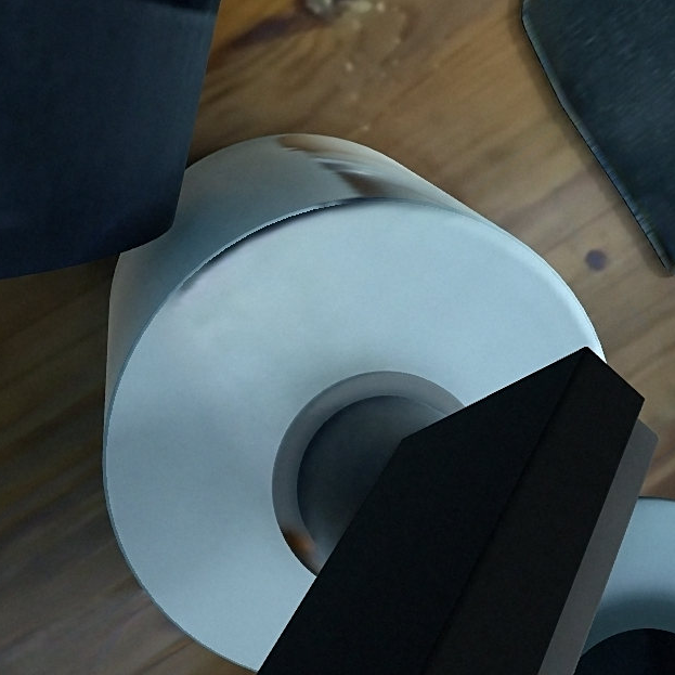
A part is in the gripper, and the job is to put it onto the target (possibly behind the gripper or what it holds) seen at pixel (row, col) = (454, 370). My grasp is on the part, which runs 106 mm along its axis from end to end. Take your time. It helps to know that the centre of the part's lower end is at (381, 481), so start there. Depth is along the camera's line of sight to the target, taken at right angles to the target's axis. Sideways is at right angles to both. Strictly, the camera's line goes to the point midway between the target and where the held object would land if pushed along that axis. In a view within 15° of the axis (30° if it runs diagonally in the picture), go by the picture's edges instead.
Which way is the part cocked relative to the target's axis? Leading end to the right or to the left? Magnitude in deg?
left, 6°

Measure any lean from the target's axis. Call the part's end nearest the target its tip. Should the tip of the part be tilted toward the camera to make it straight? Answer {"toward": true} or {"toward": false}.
{"toward": true}

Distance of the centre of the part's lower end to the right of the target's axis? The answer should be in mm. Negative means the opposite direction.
-0.3

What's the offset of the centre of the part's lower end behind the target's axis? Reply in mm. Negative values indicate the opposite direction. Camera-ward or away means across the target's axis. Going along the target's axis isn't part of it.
-6.0

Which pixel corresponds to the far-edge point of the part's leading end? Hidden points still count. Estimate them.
(429, 576)

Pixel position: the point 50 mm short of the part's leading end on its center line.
(459, 554)

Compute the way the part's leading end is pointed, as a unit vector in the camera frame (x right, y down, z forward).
[-0.23, -0.01, 0.97]

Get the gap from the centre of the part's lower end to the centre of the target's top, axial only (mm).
24.6 mm

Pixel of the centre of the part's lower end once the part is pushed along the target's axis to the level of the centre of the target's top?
(358, 430)
